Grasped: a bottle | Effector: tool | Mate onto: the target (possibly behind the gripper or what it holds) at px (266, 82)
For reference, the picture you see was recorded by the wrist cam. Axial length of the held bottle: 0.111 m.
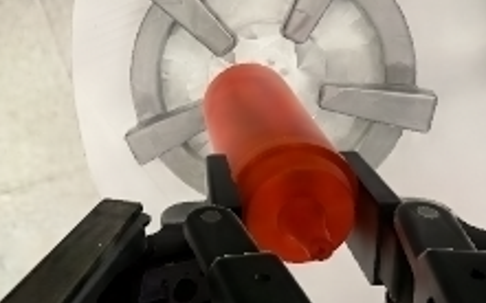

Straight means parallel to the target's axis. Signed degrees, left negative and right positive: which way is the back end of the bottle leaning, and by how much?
+10°
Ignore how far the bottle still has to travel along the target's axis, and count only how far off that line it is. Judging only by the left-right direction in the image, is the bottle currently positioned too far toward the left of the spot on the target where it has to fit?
Yes
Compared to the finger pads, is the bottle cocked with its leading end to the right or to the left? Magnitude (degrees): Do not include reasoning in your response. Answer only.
1° left
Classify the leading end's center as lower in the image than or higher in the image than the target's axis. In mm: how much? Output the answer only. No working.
3.3 mm lower
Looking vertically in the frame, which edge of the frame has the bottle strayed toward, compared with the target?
The bottom edge
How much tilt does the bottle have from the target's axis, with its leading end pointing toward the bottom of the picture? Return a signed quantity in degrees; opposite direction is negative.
-4
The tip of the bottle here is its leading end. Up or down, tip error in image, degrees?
Up 4°
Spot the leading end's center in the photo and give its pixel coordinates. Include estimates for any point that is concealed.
[246, 104]
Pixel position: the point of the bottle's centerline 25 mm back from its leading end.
[256, 123]
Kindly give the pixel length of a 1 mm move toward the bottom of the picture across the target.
2.1
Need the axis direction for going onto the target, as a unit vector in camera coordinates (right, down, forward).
[0.20, -0.23, 0.95]
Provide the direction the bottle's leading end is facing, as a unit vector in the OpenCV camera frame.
[0.02, -0.30, 0.95]
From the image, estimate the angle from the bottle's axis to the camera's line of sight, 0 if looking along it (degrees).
18
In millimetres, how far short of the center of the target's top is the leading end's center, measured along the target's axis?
Unclear when looking along the axis: about 27 to 54 mm. A side view would help.
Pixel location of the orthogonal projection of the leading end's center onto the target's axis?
[266, 97]
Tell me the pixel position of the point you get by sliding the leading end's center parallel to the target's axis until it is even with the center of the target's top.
[249, 88]
